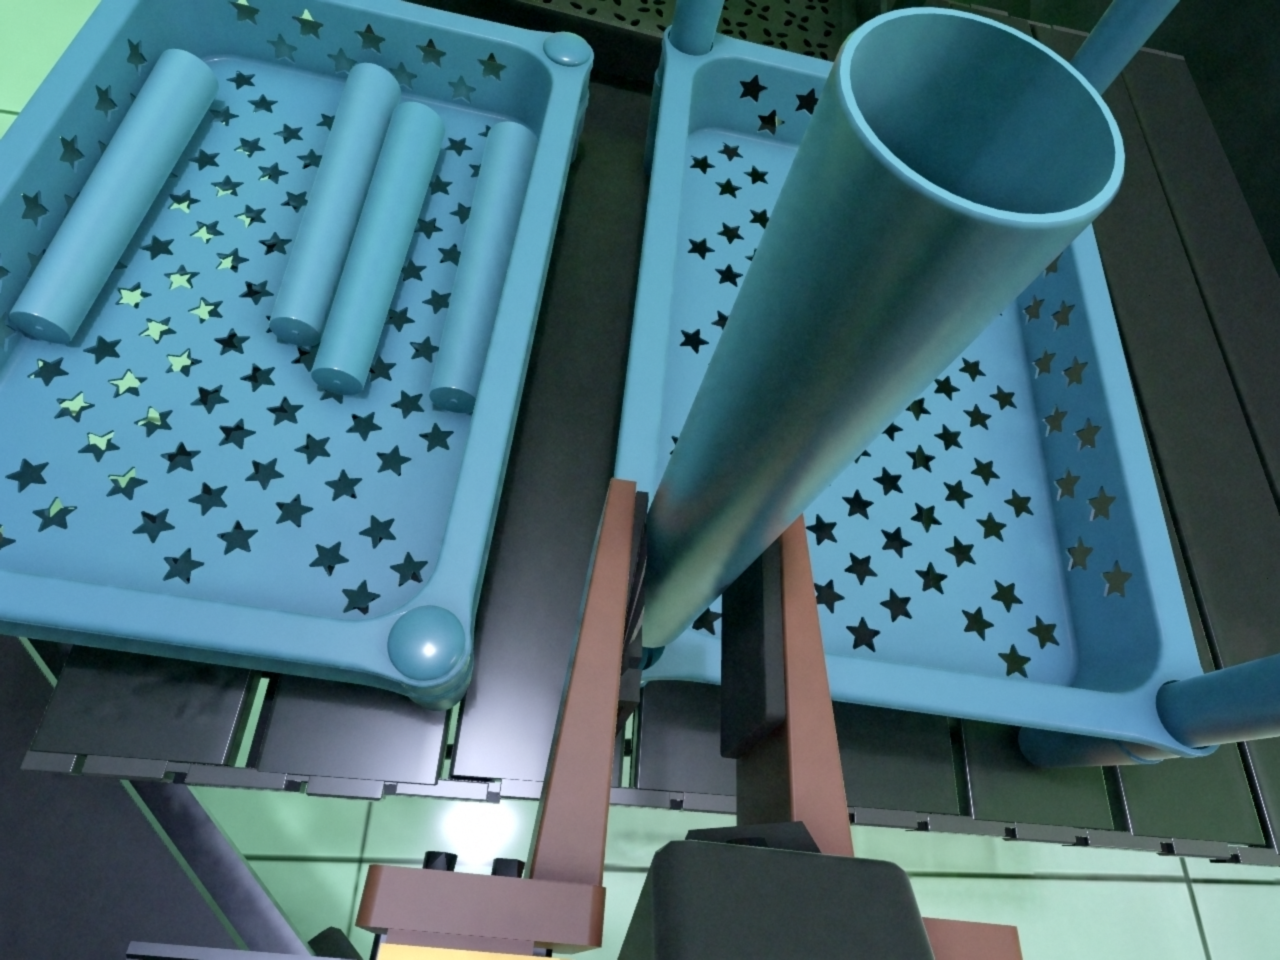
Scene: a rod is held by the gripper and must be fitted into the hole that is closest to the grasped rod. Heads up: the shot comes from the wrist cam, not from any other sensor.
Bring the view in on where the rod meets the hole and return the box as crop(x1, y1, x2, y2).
crop(490, 520, 750, 780)
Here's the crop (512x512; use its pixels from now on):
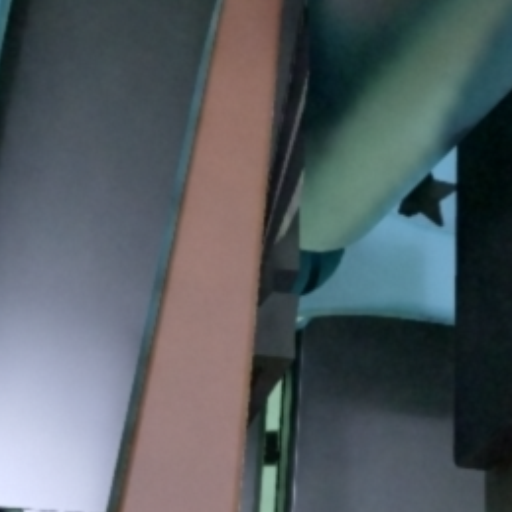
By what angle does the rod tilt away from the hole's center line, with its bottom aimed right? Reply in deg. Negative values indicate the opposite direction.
0
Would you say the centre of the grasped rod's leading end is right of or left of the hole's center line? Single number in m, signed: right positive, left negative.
-0.0012
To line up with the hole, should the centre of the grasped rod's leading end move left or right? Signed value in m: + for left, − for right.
-0.0012
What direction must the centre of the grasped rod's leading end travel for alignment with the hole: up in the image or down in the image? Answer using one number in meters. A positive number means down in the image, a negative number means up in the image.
-0.0031
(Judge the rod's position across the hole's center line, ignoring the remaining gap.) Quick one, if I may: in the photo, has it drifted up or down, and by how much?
Down, 3.1 mm
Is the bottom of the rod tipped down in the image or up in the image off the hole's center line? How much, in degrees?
Up, 1 degree
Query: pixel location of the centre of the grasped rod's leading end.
[314, 177]
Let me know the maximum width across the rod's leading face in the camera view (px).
155 px
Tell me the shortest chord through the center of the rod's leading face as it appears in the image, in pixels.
146 px
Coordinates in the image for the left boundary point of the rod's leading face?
[237, 173]
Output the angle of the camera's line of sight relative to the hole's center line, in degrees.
17 degrees
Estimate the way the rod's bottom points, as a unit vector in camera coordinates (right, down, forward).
[-0.17, 0.42, 0.89]
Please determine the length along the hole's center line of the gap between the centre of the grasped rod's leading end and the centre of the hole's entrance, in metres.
0.0340 m
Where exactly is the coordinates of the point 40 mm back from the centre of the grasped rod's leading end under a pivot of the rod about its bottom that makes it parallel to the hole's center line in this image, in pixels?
[396, 50]
